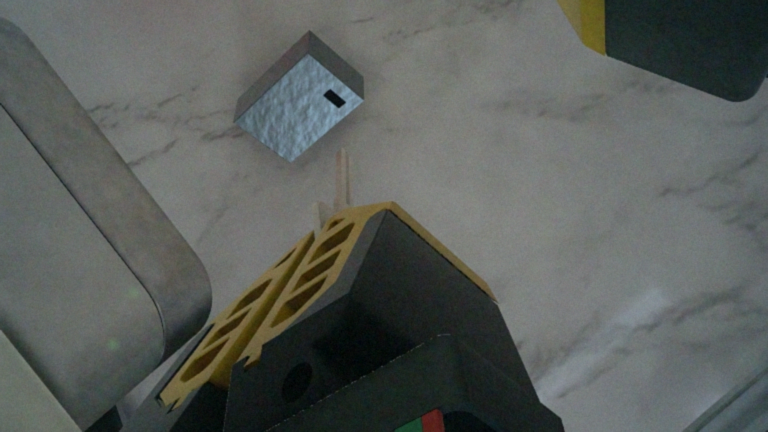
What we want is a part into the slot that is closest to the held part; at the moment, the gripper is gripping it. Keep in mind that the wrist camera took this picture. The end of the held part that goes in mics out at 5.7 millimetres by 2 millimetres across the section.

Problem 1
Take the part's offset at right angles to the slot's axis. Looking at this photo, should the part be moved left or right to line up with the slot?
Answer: It should be moved left.

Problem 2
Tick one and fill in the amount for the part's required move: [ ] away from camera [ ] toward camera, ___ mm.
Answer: Away from camera, 2.6 mm

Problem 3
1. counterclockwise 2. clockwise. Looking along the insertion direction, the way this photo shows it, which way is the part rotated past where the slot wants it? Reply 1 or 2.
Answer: 2

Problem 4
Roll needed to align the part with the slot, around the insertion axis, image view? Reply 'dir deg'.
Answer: ccw 8.9
